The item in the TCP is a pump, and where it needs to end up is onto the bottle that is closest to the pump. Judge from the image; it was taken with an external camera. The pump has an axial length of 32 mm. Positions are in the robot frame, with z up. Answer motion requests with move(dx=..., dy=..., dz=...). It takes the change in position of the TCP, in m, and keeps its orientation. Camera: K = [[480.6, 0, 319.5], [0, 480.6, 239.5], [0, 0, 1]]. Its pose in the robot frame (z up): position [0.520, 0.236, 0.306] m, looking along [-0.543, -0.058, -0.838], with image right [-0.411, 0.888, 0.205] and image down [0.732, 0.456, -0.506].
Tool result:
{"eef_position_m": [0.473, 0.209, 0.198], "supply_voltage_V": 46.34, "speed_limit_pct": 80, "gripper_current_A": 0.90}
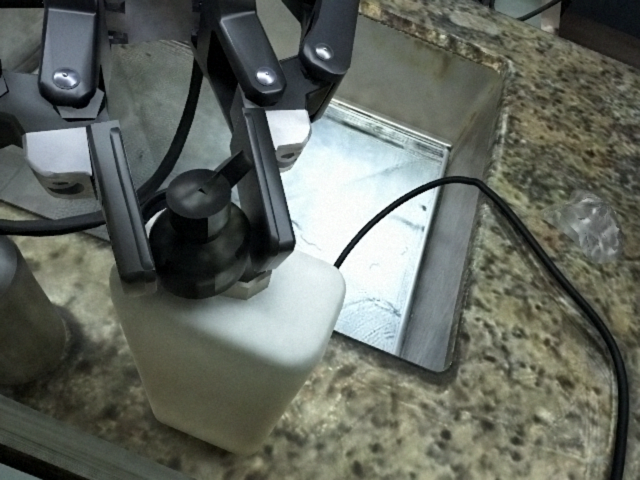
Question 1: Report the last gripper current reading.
0.90 A
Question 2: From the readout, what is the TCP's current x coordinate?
0.473 m
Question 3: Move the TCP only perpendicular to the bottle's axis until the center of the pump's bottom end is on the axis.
move(dx=-0.007, dy=0.008, dz=0.000)
